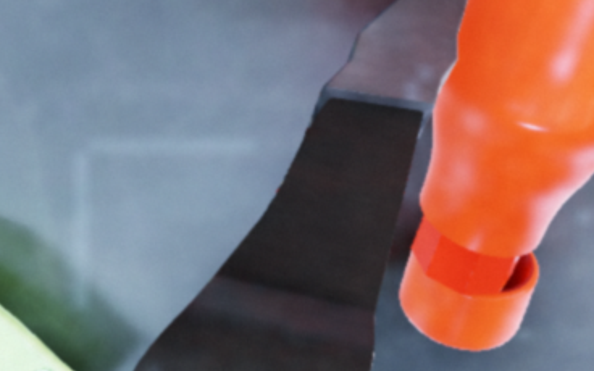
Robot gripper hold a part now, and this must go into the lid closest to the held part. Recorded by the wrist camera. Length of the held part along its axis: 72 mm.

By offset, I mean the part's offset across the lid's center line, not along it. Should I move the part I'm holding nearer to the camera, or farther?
I should move it farther.
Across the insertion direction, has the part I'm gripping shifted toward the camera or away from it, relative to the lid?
It has shifted toward the camera.
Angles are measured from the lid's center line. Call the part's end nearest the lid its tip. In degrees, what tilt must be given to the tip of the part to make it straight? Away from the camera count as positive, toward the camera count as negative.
+2°
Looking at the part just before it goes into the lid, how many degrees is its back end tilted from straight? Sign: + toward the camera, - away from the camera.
-2°
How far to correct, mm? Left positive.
-2.0 mm
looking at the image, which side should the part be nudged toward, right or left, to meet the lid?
right
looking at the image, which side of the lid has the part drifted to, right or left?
left
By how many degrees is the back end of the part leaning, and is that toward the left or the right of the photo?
3°, toward the right.
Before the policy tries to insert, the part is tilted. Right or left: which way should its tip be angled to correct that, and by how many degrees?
Right, 3 degrees
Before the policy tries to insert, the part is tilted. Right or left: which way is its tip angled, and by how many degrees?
Left, 3 degrees
